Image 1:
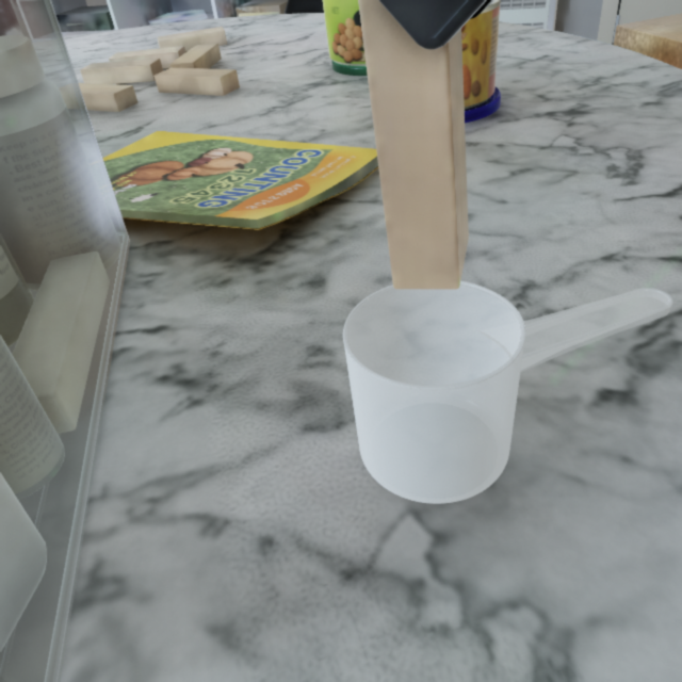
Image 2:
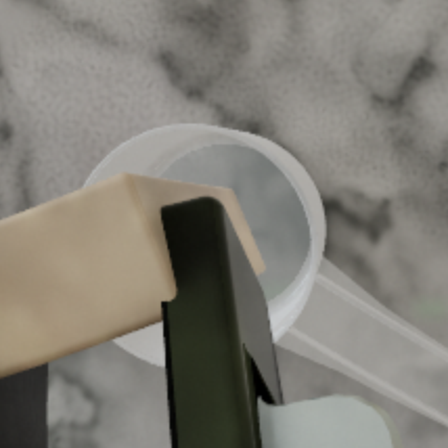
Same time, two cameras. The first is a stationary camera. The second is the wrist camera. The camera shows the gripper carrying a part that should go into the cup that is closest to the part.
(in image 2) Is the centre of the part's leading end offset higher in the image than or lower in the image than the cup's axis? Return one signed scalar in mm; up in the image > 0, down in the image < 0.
0.7
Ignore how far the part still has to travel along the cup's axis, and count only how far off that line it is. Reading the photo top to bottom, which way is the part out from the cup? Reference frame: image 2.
Toward the top
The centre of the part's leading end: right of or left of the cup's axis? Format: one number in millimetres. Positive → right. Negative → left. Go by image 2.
1.8
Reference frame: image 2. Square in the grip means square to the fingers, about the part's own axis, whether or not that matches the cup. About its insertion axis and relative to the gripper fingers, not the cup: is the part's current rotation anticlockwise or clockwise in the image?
anticlockwise
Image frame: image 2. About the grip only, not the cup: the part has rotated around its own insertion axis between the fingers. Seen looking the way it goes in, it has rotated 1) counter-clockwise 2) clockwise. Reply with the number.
1
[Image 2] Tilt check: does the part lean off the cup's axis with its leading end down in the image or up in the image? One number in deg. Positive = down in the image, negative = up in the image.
4
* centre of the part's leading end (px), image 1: (432, 263)
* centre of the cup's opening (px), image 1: (432, 326)
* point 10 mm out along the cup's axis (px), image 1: (431, 295)
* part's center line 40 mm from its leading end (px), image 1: (420, 94)
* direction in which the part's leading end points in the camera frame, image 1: [0.16, 0.80, 0.58]
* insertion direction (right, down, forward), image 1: [0.10, 0.78, 0.61]
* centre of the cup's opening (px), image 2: (190, 249)
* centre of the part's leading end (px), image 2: (181, 256)
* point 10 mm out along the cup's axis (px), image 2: (180, 254)
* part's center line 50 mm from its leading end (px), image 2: (107, 271)
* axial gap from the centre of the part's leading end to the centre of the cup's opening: 18.0 mm
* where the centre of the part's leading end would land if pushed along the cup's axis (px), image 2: (199, 245)
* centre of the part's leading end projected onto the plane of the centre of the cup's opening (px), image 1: (433, 322)
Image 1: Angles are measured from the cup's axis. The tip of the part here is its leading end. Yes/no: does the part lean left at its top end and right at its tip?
yes
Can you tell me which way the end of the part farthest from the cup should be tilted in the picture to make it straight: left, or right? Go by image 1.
Right
